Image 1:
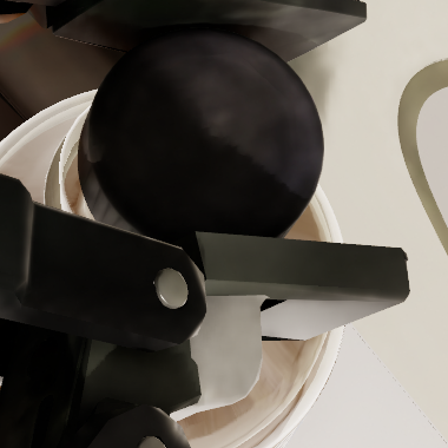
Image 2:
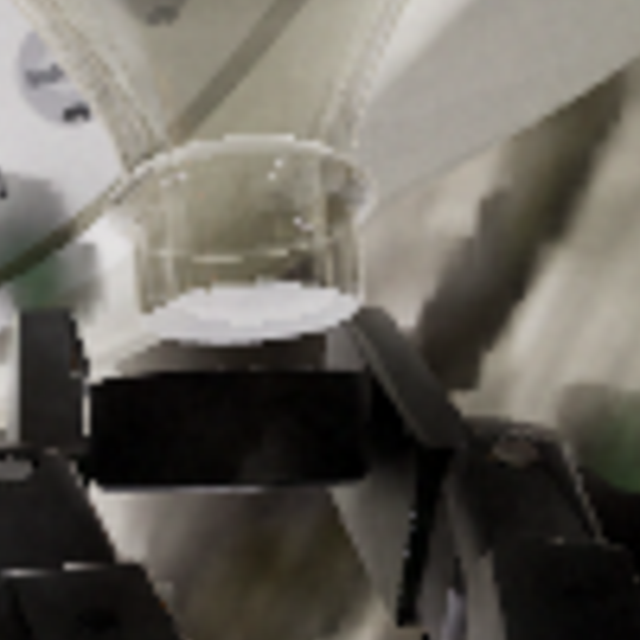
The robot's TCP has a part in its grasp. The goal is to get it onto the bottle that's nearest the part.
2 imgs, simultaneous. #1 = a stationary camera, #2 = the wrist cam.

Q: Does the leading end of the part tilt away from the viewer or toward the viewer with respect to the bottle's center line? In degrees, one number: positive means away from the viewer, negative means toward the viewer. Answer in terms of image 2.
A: -7
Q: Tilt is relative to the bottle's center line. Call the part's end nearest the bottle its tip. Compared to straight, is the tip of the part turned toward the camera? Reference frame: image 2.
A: Yes
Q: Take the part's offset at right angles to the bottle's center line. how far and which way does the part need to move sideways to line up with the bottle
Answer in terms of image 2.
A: 3 mm right
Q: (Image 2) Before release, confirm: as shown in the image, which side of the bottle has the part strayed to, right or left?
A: Left
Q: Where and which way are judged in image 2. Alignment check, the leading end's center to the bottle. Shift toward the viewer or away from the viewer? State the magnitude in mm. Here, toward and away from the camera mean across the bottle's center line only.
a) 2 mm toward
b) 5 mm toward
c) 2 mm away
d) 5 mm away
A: b
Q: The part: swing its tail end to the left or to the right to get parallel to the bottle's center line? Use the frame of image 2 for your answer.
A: right
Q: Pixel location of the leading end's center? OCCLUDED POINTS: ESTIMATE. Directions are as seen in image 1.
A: (193, 164)
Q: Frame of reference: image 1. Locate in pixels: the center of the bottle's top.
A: (150, 167)
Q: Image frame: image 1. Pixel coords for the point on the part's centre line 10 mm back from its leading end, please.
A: (207, 140)
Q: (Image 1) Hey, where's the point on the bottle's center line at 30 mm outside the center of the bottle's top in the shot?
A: (155, 86)
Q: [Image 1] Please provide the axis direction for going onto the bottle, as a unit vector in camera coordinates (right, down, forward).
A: [-0.03, 0.25, 0.97]
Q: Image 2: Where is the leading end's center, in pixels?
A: (226, 380)
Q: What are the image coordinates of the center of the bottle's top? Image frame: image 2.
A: (251, 316)
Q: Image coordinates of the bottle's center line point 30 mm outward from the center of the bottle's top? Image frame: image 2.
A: (272, 600)
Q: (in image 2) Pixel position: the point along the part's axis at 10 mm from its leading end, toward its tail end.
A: (229, 473)
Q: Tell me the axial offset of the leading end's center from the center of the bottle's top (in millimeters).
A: 6
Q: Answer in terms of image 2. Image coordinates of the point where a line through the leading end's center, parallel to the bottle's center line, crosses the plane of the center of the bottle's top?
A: (222, 329)
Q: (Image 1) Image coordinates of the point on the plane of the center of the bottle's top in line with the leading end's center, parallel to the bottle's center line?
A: (191, 178)
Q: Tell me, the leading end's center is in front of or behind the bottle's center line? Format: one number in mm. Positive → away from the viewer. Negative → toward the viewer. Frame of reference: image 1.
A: -1
